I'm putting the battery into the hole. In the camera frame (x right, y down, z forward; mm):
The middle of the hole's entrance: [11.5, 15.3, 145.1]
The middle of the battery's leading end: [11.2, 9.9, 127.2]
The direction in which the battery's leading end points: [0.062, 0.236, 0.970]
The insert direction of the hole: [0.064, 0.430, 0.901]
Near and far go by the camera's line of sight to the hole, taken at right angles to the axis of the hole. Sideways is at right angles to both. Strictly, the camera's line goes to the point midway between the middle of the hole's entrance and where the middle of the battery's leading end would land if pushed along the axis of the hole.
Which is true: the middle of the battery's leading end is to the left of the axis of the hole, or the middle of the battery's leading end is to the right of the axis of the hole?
Right
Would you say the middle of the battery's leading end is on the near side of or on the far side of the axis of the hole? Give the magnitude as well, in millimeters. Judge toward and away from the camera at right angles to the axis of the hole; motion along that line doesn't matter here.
3 mm to the near side
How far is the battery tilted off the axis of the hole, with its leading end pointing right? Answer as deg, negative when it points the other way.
-0.8
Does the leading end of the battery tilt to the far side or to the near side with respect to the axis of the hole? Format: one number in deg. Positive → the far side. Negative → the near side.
11.8
